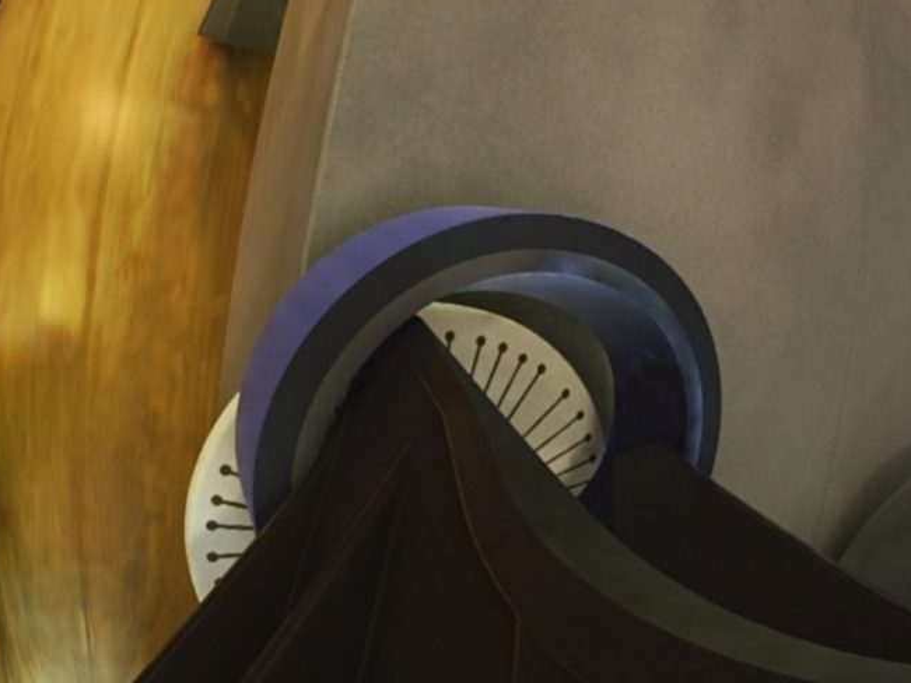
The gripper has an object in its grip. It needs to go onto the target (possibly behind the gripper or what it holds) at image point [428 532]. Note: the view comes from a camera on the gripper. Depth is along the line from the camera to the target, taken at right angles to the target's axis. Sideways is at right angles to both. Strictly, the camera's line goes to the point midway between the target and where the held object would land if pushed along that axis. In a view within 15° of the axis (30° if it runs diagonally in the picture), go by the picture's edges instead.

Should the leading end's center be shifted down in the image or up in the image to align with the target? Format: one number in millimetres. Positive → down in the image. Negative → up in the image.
+23.0
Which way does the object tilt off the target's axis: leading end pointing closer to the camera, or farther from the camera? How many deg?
1 degree farther
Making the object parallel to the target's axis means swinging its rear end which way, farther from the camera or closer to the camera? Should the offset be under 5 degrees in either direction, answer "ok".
ok
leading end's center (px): (468, 433)
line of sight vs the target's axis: 37 degrees
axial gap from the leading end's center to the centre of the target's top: 7.0 mm
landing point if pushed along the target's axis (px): (452, 423)
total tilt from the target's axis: 5 degrees
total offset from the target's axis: 26.4 mm
